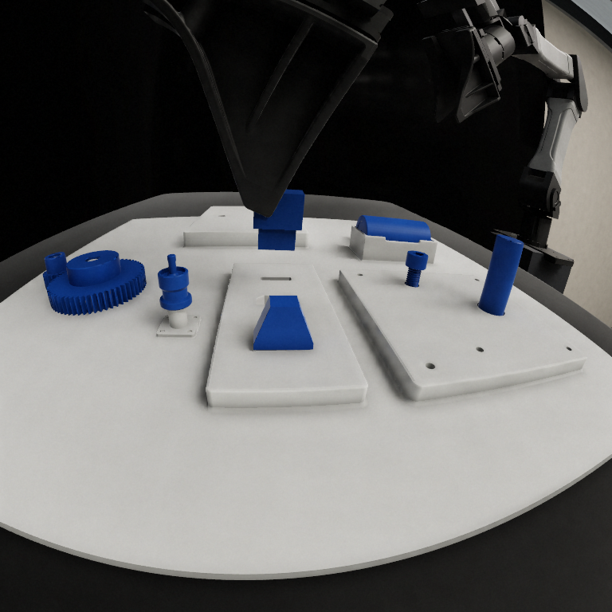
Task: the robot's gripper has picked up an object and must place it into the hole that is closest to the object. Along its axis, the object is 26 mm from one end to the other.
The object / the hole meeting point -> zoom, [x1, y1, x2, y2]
[210, 160, 380, 330]
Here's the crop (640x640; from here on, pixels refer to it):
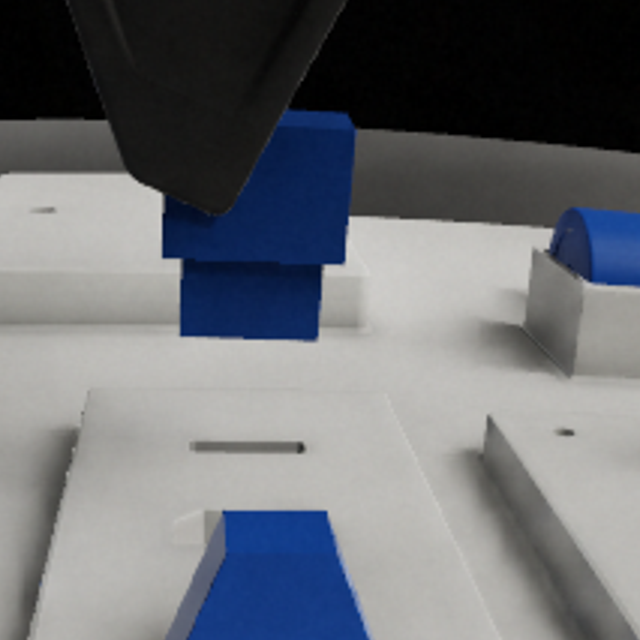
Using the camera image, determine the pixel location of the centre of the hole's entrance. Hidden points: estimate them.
(250, 525)
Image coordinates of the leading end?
(248, 328)
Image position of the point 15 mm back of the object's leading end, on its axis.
(254, 209)
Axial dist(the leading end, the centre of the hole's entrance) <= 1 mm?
No
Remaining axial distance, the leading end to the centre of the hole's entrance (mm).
23.1 mm
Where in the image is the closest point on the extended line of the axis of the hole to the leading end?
(256, 345)
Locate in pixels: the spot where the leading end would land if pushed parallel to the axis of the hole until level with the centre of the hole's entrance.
(242, 500)
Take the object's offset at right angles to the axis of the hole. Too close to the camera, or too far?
Too far.
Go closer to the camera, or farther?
Closer.
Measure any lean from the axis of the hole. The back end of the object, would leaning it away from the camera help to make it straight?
Yes
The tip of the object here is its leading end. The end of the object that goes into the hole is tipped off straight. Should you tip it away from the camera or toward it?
toward
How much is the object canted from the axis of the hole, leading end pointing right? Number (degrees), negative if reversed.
-1
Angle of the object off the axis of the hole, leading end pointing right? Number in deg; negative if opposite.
-1
